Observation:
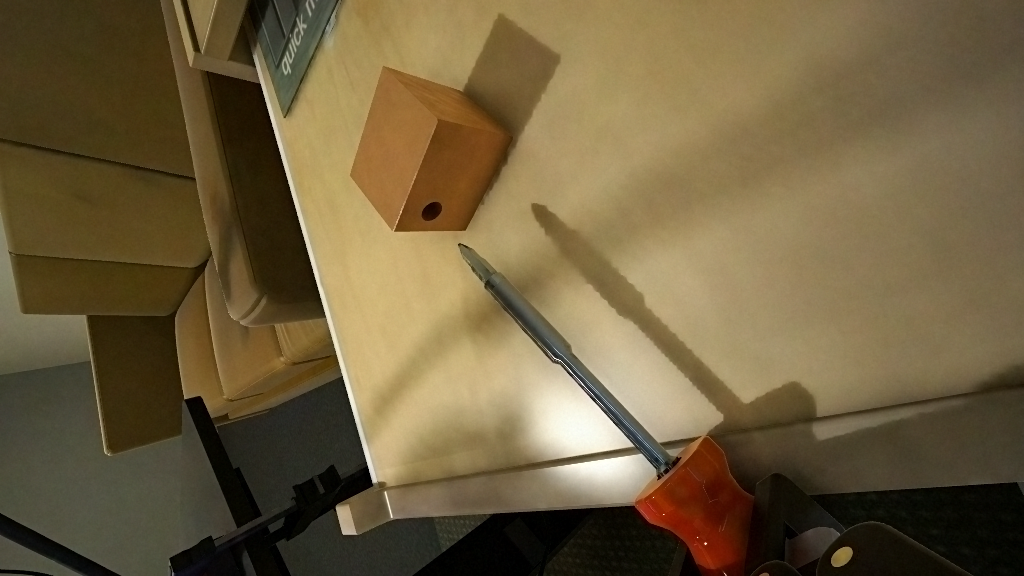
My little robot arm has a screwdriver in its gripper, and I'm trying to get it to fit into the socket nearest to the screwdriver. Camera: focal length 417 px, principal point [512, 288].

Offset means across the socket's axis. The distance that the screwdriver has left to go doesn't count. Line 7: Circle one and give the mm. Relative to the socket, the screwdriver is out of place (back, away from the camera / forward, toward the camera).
Forward, toward the camera, 2 mm

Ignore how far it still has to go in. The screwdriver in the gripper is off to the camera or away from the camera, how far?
To the camera, 2 mm.

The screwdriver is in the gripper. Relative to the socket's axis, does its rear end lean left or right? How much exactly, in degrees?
2° right

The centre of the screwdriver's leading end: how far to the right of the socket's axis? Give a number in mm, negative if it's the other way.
0

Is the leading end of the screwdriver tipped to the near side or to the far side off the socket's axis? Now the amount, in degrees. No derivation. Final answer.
1° to the near side
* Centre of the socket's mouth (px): [431, 211]
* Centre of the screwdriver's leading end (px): [459, 244]
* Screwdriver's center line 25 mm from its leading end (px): [498, 286]
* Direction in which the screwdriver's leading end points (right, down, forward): [-0.63, -0.66, 0.40]
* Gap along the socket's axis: 23 mm
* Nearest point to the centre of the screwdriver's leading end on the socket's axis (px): [461, 245]
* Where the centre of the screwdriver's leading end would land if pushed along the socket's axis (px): [429, 209]
